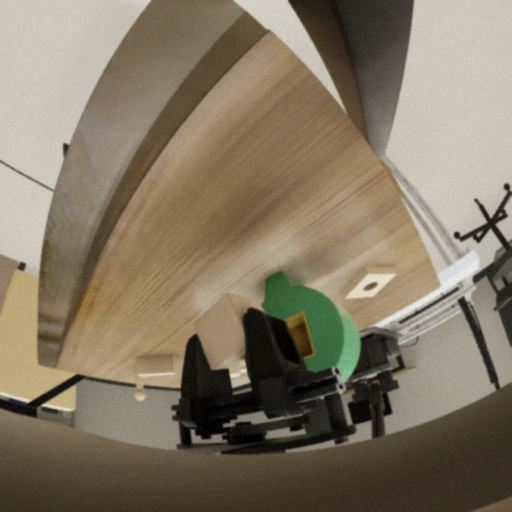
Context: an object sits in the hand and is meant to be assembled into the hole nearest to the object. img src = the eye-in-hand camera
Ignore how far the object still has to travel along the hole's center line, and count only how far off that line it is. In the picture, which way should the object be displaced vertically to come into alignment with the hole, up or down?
Up
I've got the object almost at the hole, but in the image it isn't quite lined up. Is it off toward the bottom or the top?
bottom
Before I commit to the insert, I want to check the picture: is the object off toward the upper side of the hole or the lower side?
It's off toward the lower side in the picture.
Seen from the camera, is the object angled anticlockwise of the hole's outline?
Yes
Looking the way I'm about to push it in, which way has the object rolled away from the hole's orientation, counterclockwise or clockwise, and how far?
Counterclockwise, 13°.
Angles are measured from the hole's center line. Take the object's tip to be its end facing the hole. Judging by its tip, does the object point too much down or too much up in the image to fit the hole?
up
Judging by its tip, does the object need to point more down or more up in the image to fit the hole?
down
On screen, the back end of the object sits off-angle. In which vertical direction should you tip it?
Up
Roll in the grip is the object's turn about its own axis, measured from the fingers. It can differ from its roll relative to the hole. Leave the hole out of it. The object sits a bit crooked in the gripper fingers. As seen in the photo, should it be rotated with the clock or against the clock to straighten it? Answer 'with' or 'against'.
with
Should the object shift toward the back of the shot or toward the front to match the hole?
Toward the front
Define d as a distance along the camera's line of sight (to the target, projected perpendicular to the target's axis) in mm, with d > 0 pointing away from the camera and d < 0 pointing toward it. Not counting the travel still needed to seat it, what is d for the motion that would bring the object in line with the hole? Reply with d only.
-1
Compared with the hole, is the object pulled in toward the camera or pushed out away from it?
Pushed out
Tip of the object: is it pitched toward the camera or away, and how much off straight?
Away, 5°
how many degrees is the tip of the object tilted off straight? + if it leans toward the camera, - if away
-5°
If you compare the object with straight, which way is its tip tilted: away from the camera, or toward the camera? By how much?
Away from the camera, 5 degrees
